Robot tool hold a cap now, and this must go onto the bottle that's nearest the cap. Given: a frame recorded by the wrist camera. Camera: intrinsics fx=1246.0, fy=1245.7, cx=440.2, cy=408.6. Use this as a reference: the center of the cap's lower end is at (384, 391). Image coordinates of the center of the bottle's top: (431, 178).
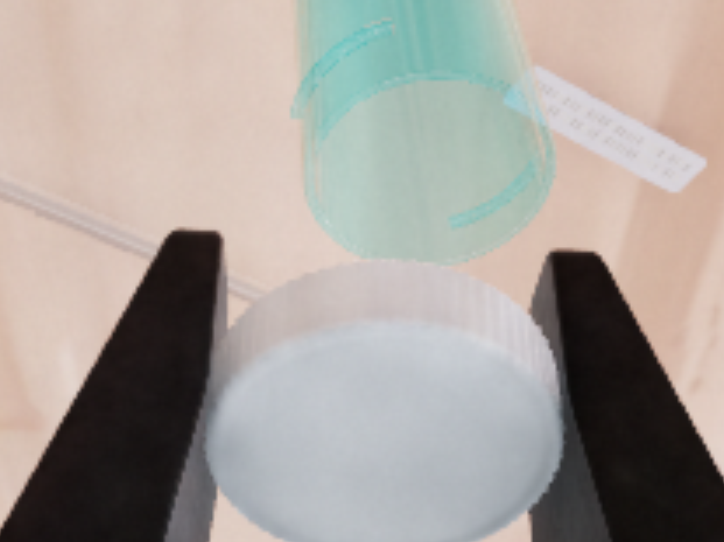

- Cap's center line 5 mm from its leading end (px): (385, 439)
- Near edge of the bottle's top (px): (419, 71)
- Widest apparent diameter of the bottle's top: 257 px
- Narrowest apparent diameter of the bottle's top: 197 px
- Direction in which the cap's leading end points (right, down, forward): [-0.05, -0.72, 0.69]
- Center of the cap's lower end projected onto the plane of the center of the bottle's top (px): (360, 179)
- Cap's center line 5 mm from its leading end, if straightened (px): (390, 443)
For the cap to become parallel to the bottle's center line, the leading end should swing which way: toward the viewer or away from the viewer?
Toward
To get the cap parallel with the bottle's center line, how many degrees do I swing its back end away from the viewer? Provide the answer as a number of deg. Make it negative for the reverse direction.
5
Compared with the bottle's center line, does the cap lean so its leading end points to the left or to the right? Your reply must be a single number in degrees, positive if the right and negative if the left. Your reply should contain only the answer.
3
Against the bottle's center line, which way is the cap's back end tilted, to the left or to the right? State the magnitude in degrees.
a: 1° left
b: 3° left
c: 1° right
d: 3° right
b
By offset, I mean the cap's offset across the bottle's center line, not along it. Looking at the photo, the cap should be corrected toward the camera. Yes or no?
No
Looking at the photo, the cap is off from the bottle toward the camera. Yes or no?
Yes
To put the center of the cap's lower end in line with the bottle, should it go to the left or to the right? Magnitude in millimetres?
Right, 6.2 mm
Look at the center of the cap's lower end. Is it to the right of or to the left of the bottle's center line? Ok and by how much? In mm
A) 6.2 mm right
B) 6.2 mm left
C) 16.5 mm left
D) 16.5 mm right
B
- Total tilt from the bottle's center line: 6°
